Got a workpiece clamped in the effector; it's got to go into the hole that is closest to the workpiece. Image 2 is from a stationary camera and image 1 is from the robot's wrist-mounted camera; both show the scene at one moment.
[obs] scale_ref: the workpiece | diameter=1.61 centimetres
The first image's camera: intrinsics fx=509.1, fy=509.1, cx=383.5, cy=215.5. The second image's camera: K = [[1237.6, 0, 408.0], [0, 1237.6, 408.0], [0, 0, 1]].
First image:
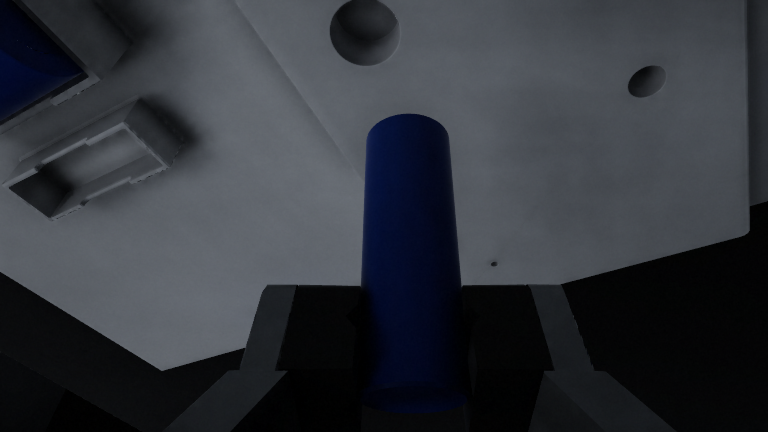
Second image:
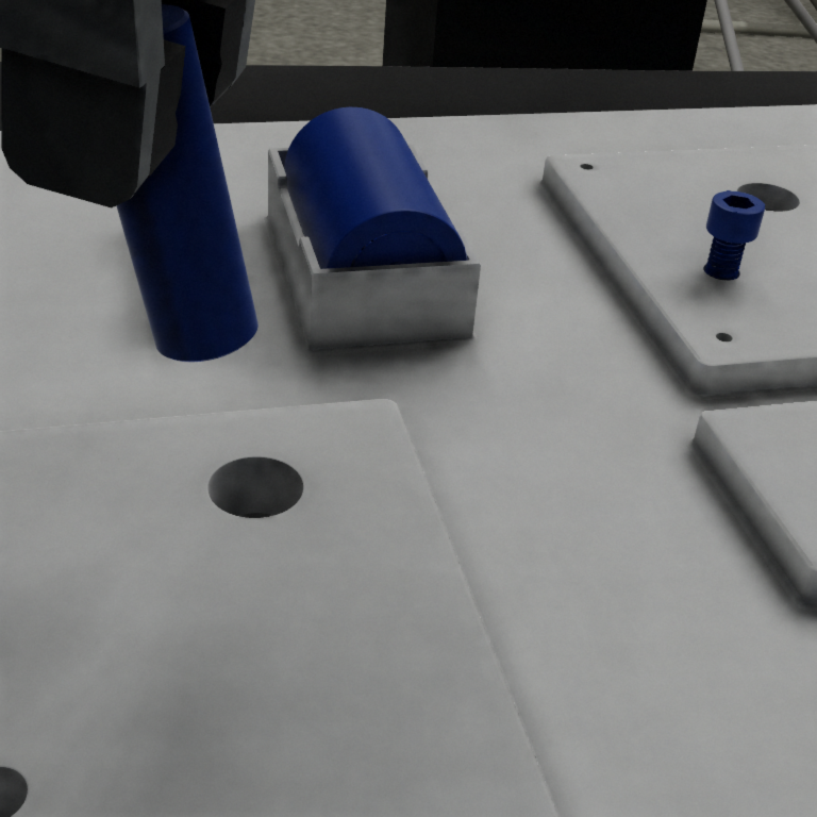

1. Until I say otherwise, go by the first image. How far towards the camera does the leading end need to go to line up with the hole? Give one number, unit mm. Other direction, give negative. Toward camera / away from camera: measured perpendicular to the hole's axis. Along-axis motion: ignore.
4
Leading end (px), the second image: x=207, y=336
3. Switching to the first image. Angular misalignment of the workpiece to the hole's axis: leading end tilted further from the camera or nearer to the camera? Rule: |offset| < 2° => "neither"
Nearer
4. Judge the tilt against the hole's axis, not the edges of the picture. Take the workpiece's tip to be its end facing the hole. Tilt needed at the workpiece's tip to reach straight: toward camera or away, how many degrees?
Away, 11°
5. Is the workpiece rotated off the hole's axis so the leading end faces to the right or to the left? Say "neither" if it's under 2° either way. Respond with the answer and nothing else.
neither
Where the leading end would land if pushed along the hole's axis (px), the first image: x=405, y=51
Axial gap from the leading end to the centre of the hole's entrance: 37 mm
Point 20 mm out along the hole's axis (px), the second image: x=255, y=395
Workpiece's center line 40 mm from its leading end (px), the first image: x=412, y=339
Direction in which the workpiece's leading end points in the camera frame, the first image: [0.01, -0.83, 0.56]
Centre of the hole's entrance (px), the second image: x=255, y=486
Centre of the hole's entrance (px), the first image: x=365, y=34
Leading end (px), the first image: x=407, y=141
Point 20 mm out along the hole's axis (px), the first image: x=360, y=76
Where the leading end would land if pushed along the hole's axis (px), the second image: x=213, y=515
